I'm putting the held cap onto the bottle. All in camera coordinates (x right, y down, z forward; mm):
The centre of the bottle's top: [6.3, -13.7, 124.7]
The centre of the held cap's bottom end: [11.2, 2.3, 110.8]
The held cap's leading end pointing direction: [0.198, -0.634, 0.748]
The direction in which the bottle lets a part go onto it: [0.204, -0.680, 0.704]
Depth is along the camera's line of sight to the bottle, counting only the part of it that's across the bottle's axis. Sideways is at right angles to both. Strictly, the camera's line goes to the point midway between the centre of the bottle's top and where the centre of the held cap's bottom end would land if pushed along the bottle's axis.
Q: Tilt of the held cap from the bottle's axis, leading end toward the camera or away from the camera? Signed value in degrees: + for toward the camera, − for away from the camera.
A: -4

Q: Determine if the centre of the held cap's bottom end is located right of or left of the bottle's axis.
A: right

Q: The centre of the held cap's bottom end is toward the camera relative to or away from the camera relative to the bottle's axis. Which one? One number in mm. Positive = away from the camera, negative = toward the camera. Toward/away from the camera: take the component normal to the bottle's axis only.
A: 0.7
